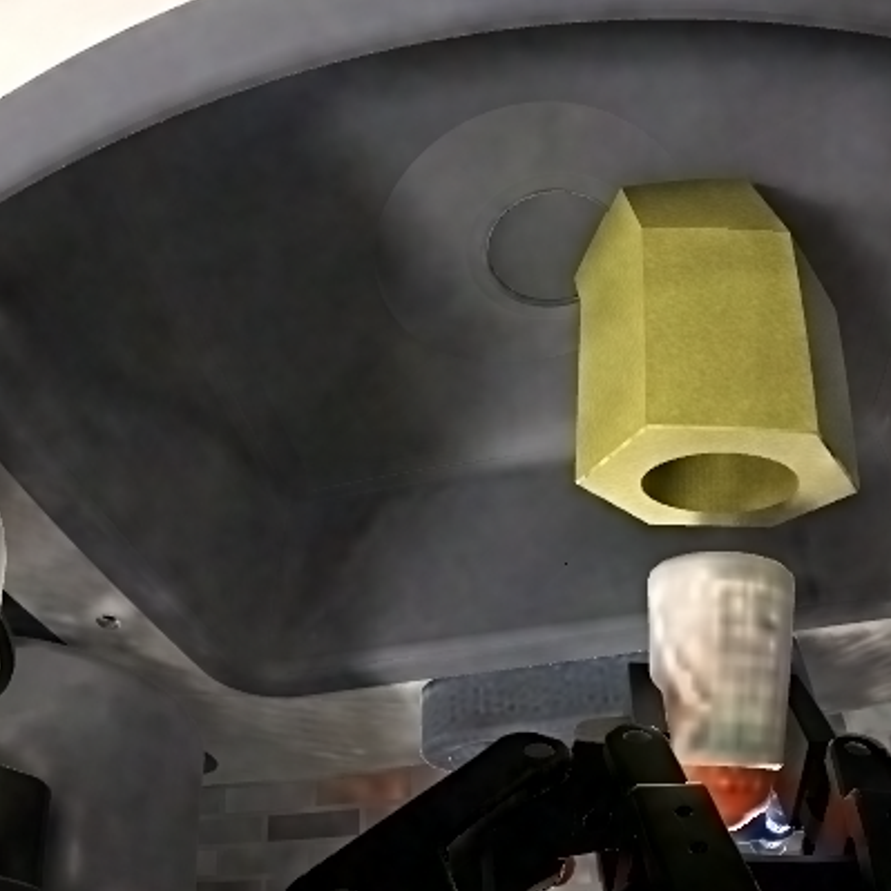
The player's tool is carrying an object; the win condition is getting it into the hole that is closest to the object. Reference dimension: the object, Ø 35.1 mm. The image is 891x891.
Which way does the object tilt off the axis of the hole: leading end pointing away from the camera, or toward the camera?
Away

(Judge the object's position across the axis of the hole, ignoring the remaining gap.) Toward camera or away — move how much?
11.0 mm toward the camera.
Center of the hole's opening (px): (720, 485)
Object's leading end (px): (721, 572)
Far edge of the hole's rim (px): (720, 512)
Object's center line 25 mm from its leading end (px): (719, 676)
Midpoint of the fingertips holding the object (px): (707, 706)
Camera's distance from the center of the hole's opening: 16.2 cm
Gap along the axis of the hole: 17.9 mm
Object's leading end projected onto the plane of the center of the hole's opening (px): (720, 502)
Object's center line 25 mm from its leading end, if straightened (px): (721, 677)
